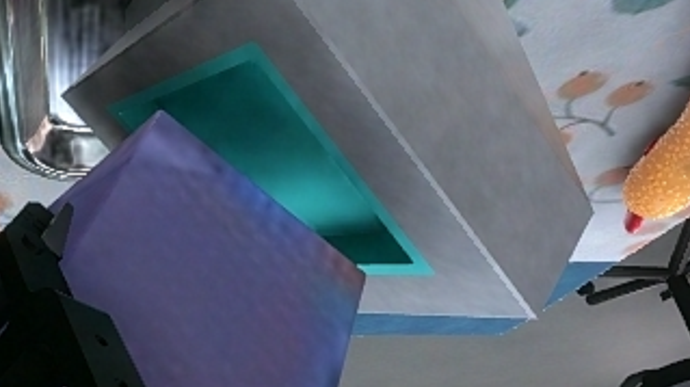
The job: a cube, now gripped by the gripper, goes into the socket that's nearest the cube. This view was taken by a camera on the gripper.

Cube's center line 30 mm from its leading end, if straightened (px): (121, 319)
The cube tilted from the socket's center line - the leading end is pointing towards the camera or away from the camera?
Away
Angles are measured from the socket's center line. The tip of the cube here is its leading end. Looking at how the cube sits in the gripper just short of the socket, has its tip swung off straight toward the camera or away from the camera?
Its tip has swung 14.3° away from the camera.
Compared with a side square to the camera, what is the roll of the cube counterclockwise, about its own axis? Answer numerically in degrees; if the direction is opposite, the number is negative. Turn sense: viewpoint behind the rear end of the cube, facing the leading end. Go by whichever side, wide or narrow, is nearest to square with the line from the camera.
-19.2
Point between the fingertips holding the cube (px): (152, 315)
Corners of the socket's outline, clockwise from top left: (119, 114), (245, 47), (415, 264), (255, 271)
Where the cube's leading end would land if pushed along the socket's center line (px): (238, 180)
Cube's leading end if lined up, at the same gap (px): (200, 242)
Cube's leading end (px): (187, 240)
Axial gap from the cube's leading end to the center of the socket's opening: 25.7 mm
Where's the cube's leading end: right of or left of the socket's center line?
Left
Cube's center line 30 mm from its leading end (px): (147, 324)
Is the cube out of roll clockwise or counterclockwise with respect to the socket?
Counterclockwise
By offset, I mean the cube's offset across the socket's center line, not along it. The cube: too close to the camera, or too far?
Too far
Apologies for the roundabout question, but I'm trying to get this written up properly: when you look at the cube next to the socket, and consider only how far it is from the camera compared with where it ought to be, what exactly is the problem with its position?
It's too far from the camera
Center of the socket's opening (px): (251, 181)
